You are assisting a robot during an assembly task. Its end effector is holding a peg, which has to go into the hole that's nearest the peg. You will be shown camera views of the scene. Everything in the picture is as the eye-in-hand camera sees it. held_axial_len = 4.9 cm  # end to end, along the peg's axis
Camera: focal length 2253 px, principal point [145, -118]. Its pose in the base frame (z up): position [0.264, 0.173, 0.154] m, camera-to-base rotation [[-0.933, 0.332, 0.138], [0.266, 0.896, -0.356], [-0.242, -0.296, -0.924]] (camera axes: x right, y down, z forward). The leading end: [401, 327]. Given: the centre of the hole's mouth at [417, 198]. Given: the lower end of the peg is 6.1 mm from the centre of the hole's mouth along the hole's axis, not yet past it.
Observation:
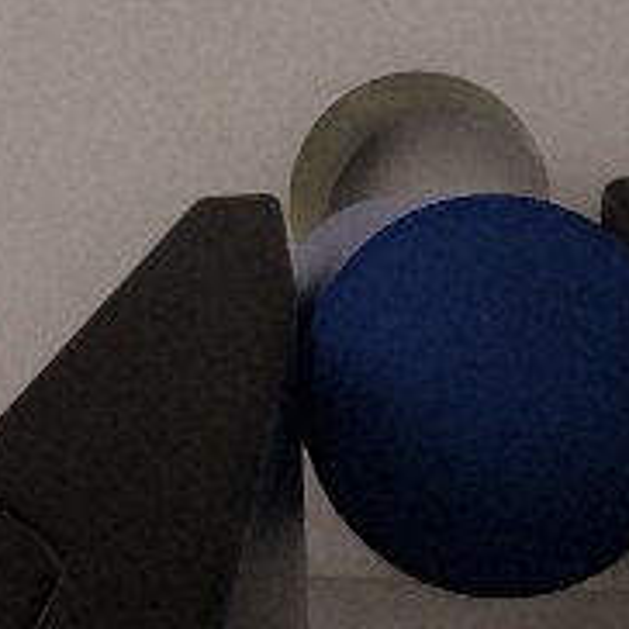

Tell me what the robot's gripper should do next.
Tilt the peg's upper end 12° left and 10° up in the image, pivoting on its leading end. Move the peg 0.5 mm right and 9.0 mm up in the image. Then guide it straight in.

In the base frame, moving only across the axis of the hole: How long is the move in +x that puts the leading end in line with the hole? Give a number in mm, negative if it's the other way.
-3.0

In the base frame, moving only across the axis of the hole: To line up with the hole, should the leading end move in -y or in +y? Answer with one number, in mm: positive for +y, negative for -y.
-8.5

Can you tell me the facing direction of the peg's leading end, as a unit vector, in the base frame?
[0.15, -0.22, -0.96]

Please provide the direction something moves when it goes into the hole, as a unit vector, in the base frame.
[0.00, 0.00, -1.00]
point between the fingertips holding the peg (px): [412, 290]
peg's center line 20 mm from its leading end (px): [431, 348]
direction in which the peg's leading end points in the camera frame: [0.03, 0.14, 0.99]
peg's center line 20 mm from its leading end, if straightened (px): [349, 284]
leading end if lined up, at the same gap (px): [404, 182]
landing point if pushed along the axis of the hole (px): [414, 338]
